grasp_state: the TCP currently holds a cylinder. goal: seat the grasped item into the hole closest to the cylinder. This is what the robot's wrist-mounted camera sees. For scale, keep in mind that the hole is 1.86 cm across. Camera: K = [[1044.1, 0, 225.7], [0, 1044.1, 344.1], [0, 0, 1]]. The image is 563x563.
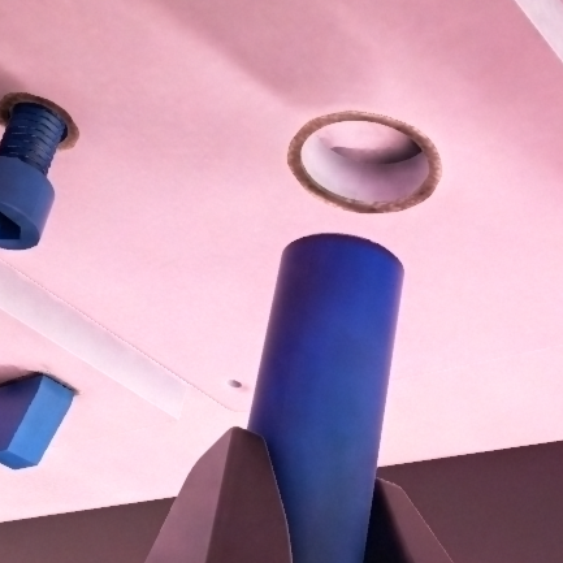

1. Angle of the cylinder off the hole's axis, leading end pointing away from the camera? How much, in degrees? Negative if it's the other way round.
-4

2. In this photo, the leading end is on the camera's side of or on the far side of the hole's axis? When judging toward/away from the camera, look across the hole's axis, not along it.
Camera's side

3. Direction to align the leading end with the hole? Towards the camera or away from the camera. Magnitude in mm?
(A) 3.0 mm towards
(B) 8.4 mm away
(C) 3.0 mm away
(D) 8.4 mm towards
B

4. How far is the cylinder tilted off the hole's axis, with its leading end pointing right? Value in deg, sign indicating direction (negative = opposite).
-1

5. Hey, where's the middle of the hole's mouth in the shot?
(363, 165)

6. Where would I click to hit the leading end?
(342, 263)

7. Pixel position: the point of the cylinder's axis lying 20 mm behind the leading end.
(317, 408)

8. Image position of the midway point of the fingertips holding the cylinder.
(308, 470)

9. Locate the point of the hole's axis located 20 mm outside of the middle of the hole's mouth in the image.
(341, 280)

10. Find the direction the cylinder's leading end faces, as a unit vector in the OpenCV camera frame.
[0.19, -0.89, 0.40]

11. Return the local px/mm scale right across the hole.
7.0

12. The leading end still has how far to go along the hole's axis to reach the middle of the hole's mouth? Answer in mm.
22.8 mm

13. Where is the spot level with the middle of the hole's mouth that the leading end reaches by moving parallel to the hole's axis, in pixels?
(369, 126)
